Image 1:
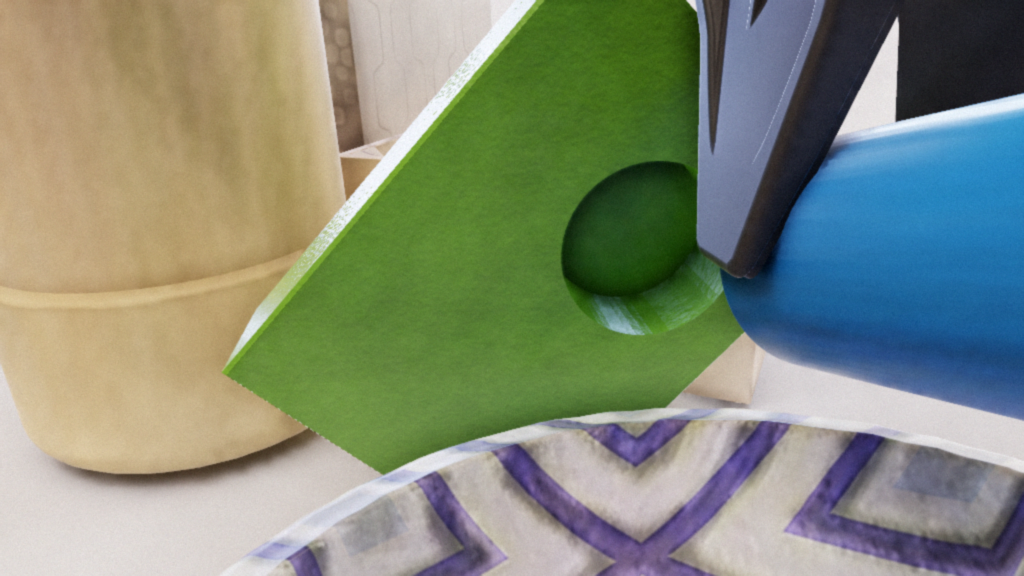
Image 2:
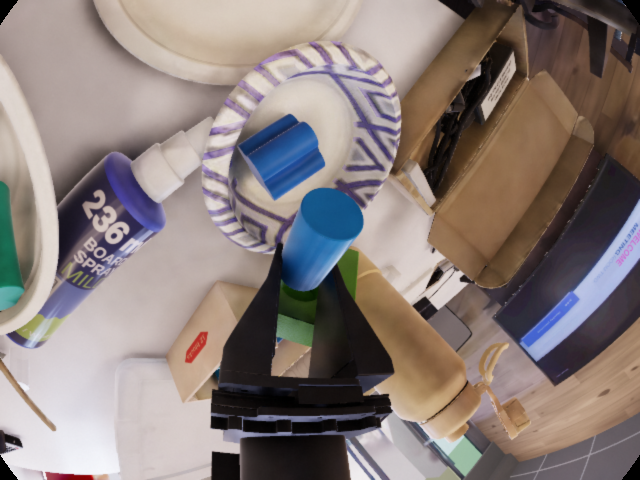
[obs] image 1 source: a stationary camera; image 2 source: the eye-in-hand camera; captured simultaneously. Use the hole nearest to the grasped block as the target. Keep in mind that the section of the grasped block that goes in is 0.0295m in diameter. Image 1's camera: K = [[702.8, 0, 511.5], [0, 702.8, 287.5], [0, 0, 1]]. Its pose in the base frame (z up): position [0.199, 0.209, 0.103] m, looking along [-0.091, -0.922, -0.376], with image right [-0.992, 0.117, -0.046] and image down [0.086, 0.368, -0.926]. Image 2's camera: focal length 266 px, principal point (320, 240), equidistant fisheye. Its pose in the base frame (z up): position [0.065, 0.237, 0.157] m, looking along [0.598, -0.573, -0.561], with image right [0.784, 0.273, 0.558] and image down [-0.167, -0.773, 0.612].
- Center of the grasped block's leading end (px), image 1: (817, 255)
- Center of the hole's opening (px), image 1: (651, 252)
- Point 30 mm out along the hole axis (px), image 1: (719, 325)
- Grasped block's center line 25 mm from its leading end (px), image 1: (989, 258)
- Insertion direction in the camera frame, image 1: [-0.12, -0.37, 0.92]
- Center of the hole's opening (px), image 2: (301, 284)
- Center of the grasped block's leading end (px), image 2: (300, 269)
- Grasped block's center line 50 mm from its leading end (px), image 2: (327, 222)
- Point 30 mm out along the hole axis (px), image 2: (312, 254)
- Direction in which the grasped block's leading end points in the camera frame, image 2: [-0.30, 0.52, 0.80]
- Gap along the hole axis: 28.2 mm
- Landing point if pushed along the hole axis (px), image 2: (291, 297)
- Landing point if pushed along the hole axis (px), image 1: (730, 200)
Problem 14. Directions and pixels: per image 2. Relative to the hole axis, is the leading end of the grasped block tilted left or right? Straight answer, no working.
Left
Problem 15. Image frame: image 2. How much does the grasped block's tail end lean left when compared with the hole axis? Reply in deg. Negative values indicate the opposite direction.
-6.0
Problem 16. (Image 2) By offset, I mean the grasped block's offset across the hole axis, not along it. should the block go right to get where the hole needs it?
yes
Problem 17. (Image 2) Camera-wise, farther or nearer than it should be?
Nearer
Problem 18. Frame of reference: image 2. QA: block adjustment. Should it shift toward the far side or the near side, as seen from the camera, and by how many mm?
Far side, 15.2 mm
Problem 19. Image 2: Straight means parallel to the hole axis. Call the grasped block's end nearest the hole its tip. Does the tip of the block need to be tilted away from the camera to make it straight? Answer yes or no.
no
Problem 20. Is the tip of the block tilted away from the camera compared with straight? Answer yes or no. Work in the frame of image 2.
yes
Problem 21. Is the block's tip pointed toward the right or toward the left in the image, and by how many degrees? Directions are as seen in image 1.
Toward the left, 8.1°
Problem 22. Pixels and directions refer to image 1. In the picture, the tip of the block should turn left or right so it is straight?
right
